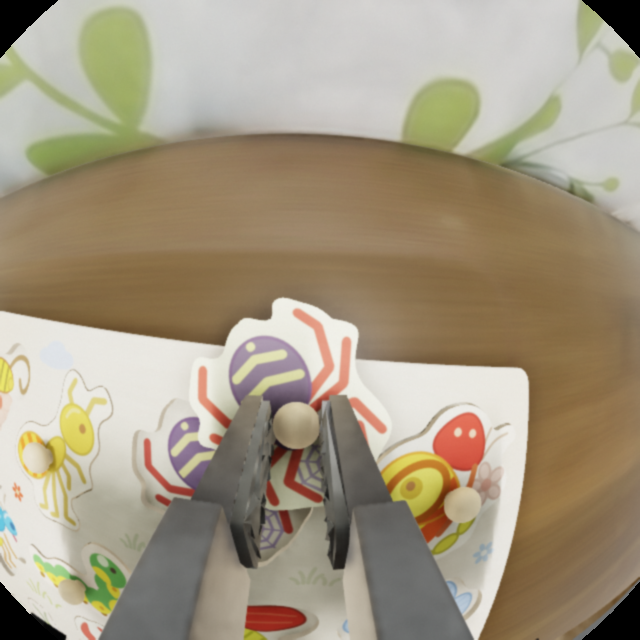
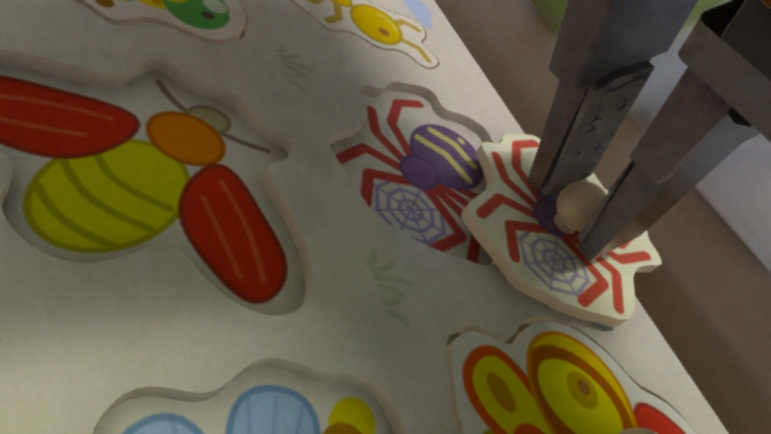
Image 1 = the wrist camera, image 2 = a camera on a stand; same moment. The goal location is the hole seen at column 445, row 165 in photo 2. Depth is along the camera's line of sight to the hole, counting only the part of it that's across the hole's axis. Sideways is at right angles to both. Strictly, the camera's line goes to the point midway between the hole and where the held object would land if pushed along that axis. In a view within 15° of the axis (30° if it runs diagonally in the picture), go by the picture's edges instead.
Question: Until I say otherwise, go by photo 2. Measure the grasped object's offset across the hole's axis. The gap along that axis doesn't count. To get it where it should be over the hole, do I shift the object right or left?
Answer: left

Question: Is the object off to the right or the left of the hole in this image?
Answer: The right

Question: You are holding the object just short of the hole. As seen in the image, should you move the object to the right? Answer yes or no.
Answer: No

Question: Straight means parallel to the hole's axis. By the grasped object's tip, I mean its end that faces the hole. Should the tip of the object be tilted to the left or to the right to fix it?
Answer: The tip should be tilted to the left.

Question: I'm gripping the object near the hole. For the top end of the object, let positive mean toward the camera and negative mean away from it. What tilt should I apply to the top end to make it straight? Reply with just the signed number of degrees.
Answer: -3
